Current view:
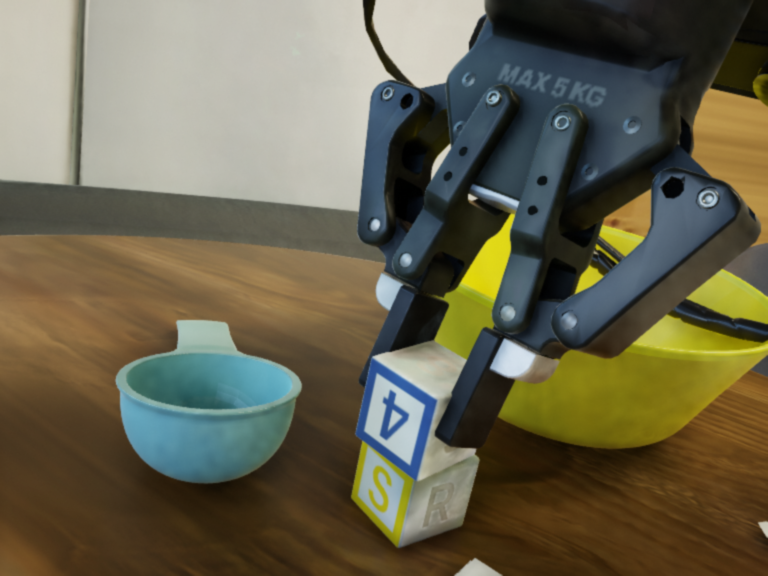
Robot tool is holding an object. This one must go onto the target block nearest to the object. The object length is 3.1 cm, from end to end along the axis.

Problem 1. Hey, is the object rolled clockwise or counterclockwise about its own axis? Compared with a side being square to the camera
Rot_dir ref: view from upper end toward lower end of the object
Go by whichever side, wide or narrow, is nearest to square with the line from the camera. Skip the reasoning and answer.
Clockwise
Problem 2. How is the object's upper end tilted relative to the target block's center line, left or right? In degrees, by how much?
Right, 1°
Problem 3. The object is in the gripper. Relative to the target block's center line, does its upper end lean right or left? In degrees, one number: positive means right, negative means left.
1
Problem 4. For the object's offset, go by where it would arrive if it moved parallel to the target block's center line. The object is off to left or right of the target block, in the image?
Left
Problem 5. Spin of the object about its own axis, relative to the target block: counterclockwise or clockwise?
Counterclockwise
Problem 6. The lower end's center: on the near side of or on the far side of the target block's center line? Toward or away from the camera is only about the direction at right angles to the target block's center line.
Near side
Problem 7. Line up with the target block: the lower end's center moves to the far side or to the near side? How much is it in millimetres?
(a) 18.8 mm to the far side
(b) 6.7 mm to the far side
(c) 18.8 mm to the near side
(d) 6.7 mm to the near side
b
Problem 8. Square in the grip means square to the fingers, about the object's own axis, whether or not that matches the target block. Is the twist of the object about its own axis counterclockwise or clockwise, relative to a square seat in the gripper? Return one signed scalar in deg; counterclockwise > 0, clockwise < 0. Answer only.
1
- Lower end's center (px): (414, 445)
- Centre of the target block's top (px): (422, 443)
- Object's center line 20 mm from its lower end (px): (427, 394)
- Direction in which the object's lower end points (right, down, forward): [-0.18, 0.91, 0.36]
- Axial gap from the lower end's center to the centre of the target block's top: 2.8 mm
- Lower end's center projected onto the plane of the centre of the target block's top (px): (413, 452)
